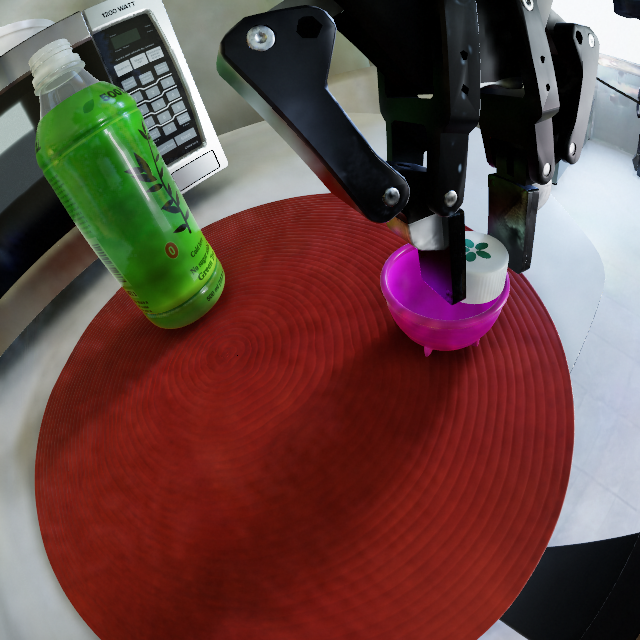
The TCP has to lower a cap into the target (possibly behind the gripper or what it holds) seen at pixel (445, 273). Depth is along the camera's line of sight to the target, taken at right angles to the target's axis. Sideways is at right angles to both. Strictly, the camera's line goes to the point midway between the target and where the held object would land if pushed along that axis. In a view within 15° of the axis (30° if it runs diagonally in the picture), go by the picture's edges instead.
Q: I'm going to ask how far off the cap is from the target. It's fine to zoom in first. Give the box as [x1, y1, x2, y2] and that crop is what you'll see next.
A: [310, 80, 610, 380]
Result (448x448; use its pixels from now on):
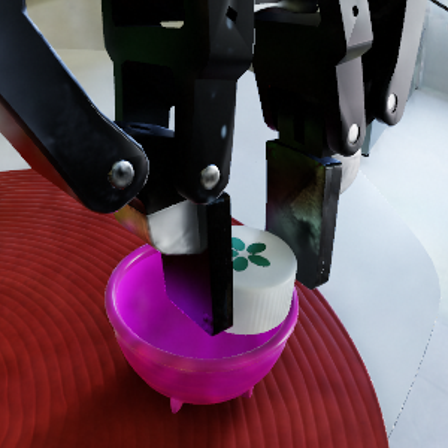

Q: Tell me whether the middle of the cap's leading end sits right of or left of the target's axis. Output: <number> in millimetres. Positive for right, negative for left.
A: 11.4

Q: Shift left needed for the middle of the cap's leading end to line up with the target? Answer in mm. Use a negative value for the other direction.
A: 11.4

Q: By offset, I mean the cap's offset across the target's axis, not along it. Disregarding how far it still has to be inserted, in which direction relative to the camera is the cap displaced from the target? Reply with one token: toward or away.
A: toward

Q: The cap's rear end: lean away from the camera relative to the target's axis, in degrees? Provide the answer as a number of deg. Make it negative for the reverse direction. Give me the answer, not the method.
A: 2
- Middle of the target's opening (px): [202, 288]
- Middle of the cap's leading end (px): [239, 299]
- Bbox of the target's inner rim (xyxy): [114, 236, 289, 356]
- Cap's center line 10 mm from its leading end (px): [242, 271]
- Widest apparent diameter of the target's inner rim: 175 px
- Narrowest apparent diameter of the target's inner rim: 120 px
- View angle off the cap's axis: 49°
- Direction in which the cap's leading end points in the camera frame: [0.24, 0.66, 0.71]
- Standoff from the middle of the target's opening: 1.8 mm
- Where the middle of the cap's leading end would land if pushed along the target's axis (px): [239, 303]
